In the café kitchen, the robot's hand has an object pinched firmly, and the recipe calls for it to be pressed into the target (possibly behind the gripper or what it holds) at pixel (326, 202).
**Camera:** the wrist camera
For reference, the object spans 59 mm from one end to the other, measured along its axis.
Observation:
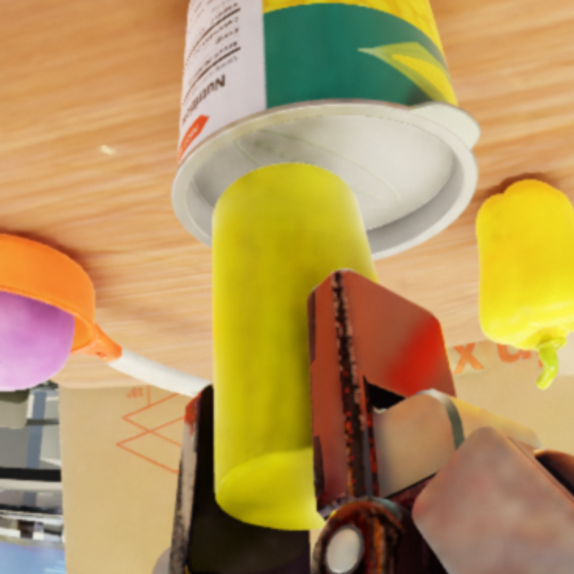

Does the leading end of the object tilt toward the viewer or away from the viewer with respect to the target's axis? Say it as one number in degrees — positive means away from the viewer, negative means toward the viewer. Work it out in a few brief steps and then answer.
If it were straight, the object would be seen about 60° from end-on
It's seen about 42° from end-on
Its rear end leans 60 - 42 = 18° toward the viewer, so its leading end points away from the viewer
Answer: 18

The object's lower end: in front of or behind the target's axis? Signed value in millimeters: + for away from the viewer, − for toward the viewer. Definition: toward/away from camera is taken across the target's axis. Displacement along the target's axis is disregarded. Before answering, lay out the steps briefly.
Leading end at [286, 220], target at [326, 202]
Gap along the axis ≈ 6.8 mm
Pushed straight in, it lands at [284, 191]
Its miss has a component of 13.8 px toward the viewer
Scale that way ≈ 2.48 px/mm
Offset = 13.8 / 2.48 = 5.6 mm
Answer: -5.6

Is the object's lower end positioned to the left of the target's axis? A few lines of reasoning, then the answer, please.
Leading end at [286, 220], target at [326, 202]
Gap along the axis ≈ 6.8 mm
Pushed straight in, it lands at [284, 191]
Its miss has a component of 40.8 px to the left
Scale that way ≈ 4.76 px/mm
Offset = 40.8 / 4.76 = 8.6 mm
Answer: Yes

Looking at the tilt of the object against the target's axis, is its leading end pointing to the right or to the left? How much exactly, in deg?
Left, 4°

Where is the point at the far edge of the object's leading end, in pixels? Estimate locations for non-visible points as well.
[292, 270]

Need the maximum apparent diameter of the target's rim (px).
276 px

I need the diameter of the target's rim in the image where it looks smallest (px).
145 px

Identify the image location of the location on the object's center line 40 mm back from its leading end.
[306, 385]

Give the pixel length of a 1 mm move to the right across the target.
4.7

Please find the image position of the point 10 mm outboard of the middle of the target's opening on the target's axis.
[329, 244]

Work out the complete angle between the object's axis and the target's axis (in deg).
19°
